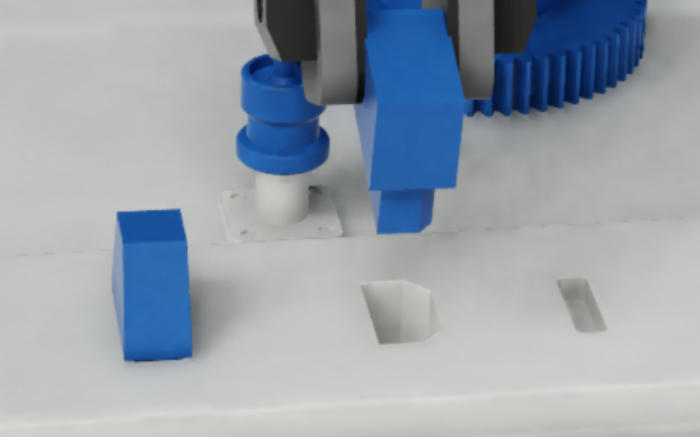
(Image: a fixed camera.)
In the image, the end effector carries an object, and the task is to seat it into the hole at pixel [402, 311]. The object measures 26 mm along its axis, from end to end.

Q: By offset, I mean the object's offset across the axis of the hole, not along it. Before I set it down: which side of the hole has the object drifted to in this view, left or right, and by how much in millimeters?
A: Left, 1.2 millimeters
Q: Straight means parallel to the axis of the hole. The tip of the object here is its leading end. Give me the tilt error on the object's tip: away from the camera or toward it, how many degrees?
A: Away from the camera, 12.8°
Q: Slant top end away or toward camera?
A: away
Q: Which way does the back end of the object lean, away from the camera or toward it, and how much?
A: Toward the camera, 12.8 degrees.
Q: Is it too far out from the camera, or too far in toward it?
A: Too far in toward the camera, 10.1 mm.
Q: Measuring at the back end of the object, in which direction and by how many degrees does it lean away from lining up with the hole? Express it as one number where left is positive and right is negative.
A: -2.8°
